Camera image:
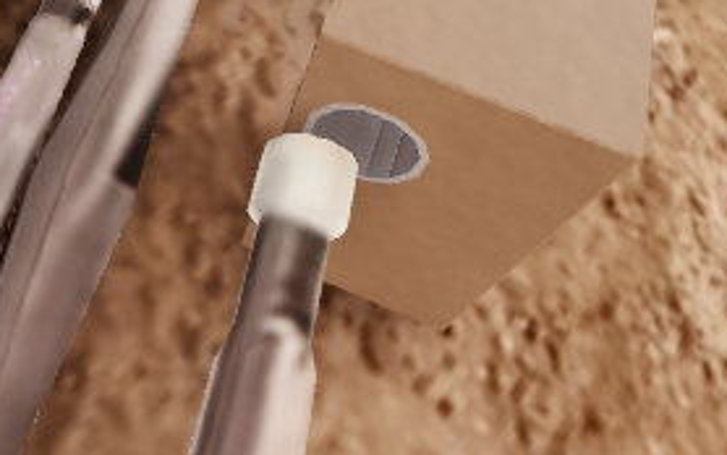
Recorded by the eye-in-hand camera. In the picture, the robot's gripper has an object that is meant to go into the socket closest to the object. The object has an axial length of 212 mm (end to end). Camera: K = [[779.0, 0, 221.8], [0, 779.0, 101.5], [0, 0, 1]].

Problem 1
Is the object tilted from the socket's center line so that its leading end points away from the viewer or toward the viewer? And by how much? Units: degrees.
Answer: toward, 4°
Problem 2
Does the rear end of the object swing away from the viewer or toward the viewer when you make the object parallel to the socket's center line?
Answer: toward
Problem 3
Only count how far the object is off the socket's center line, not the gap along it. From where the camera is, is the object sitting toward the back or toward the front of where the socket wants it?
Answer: back
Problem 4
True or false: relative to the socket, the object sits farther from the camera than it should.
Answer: True
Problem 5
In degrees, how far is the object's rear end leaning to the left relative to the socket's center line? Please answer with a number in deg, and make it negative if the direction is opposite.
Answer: -8
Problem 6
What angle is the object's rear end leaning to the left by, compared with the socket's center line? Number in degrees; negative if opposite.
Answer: -8
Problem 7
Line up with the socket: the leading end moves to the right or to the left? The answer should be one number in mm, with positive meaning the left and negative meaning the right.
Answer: -10
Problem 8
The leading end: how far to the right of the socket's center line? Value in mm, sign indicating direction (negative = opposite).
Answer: -10
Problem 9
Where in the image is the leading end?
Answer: (311, 152)
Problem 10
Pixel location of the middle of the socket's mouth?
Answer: (364, 145)
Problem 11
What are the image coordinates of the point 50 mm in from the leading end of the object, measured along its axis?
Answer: (259, 386)
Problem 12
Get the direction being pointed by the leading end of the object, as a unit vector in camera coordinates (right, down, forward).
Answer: [0.25, -0.82, 0.52]
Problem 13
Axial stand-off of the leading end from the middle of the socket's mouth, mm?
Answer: 2 mm
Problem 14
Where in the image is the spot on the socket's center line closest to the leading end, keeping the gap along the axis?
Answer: (361, 153)
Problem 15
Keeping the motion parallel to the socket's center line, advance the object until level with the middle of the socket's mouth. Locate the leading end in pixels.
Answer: (314, 144)
